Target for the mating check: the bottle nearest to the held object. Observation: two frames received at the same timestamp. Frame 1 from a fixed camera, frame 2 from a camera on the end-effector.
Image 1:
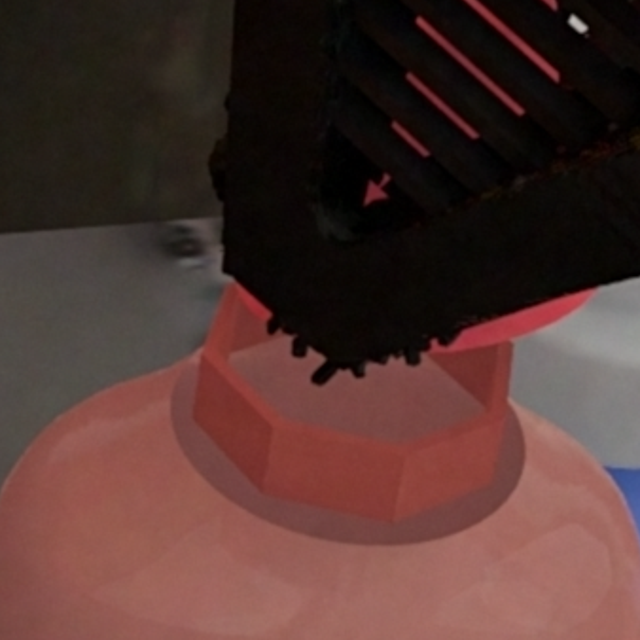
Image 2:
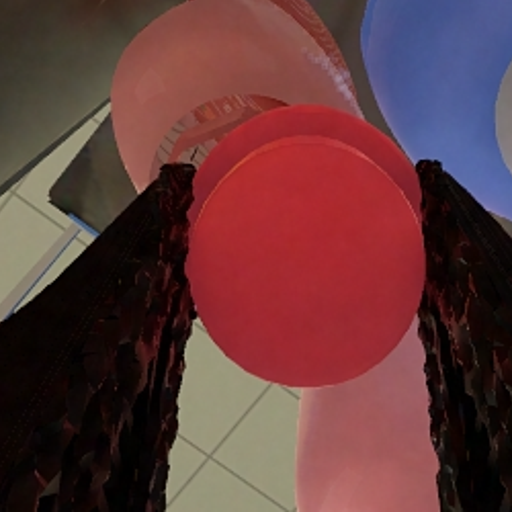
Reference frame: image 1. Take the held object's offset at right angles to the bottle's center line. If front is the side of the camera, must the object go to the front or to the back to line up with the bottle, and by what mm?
To the front, 9.7 mm.
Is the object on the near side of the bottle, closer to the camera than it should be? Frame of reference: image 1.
No
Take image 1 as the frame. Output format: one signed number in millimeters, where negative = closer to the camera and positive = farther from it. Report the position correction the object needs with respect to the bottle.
-9.7
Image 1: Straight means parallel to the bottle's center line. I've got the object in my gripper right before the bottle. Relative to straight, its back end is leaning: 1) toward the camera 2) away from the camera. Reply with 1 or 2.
2
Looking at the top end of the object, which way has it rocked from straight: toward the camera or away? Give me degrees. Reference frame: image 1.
Away from the camera, 5°
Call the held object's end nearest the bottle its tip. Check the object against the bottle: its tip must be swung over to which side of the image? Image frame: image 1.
Left
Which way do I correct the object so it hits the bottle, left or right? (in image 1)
left
